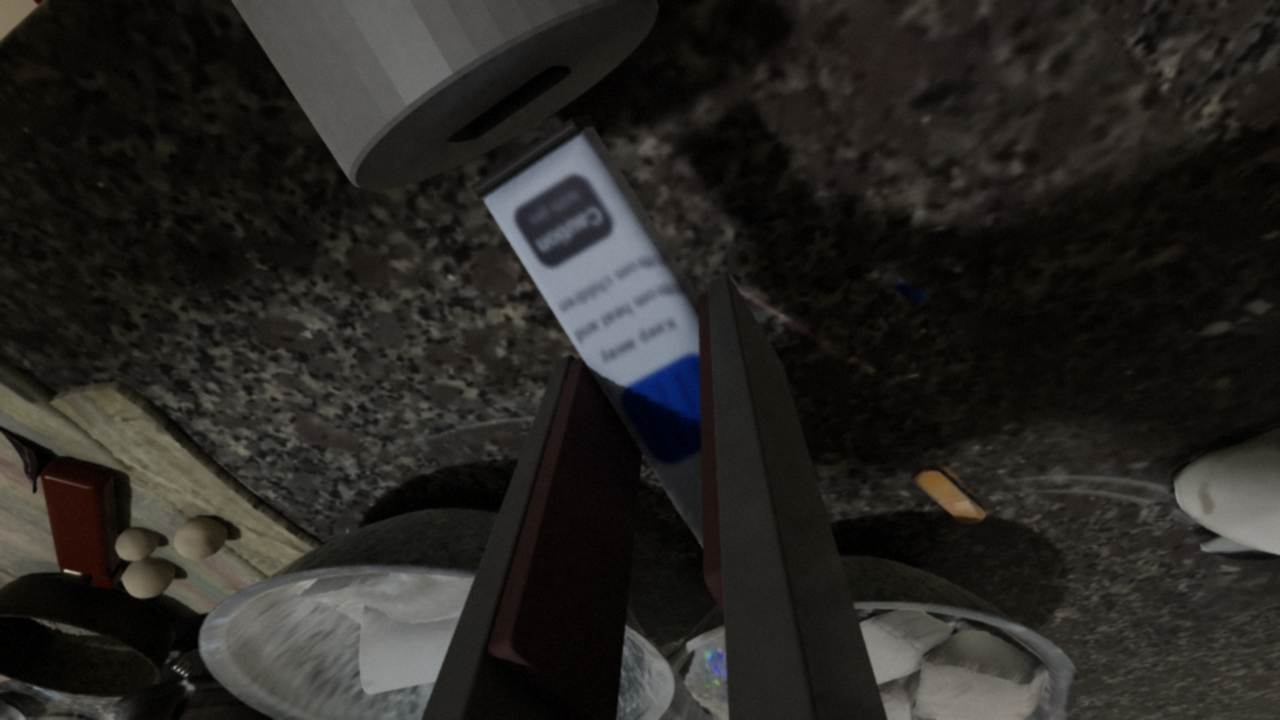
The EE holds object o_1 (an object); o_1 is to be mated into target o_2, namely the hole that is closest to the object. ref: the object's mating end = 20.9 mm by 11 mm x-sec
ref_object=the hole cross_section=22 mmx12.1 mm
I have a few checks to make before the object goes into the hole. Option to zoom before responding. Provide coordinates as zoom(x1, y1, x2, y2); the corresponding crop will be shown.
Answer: zoom(160, 0, 800, 640)
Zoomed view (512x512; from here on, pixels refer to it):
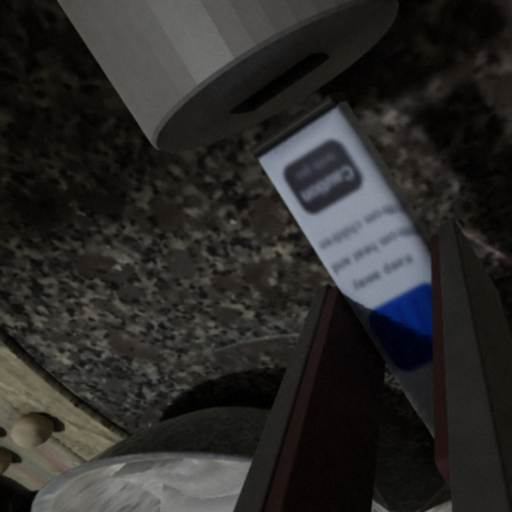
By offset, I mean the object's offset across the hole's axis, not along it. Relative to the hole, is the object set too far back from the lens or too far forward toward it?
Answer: Too far forward toward the lens, 3.4 mm.
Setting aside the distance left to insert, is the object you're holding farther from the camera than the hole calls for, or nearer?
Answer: Nearer
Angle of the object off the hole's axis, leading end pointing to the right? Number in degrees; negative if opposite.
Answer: -1
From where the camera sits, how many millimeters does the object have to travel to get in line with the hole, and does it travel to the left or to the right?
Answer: 0.8 mm, to the right
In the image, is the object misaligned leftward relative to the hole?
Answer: Yes
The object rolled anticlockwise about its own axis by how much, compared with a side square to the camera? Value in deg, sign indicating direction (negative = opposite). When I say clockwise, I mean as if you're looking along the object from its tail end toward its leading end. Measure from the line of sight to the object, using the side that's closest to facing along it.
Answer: 20
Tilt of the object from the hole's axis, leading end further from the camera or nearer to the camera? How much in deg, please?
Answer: nearer, 1°
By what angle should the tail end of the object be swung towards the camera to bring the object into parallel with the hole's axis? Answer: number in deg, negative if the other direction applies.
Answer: 1
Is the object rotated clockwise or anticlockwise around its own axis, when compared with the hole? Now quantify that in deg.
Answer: 0°
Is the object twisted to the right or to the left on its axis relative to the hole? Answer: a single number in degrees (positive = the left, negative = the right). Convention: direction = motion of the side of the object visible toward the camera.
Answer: 0
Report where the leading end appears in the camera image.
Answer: [296, 120]
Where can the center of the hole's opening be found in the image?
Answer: [280, 84]
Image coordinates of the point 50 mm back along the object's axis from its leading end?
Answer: [420, 328]
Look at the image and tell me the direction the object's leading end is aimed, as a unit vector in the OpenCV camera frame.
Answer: [-0.50, -0.83, -0.24]
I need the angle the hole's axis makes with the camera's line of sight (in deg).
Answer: 78°
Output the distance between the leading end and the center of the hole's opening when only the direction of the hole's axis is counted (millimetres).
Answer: 7.8 mm
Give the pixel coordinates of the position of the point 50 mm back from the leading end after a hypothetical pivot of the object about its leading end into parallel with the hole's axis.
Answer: [417, 330]
